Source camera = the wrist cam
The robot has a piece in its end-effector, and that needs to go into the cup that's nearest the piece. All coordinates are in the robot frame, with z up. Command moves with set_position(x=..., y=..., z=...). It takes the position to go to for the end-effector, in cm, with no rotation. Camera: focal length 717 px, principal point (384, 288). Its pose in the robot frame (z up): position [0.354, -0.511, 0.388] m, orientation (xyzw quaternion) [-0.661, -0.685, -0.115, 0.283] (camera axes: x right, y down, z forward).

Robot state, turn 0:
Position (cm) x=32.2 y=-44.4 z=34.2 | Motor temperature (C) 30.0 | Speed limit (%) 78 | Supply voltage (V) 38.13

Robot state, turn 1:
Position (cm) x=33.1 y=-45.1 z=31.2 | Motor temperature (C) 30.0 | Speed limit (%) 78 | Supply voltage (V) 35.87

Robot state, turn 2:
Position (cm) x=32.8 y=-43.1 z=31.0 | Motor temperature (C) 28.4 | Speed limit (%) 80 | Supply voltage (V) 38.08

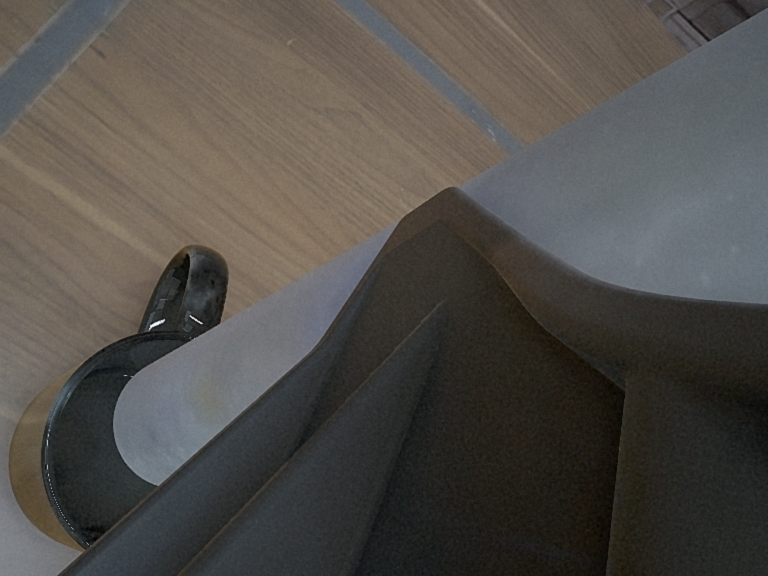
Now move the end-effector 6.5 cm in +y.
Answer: set_position(x=32.8, y=-36.6, z=31.0)
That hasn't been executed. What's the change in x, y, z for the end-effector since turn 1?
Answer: x=-0.3 y=2.0 z=-0.2
